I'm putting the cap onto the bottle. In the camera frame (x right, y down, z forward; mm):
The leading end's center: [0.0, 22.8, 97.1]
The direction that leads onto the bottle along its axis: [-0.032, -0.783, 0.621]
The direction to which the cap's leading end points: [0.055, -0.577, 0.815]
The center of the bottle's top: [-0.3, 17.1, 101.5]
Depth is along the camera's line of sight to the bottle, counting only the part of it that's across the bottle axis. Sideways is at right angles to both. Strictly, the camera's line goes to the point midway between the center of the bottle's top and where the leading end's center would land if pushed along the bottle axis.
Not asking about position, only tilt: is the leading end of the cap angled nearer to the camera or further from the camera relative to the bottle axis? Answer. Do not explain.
Further

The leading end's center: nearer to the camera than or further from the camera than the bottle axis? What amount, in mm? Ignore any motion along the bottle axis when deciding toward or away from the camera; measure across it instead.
Further, 0.1 mm

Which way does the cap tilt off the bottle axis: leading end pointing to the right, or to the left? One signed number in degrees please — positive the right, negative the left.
5
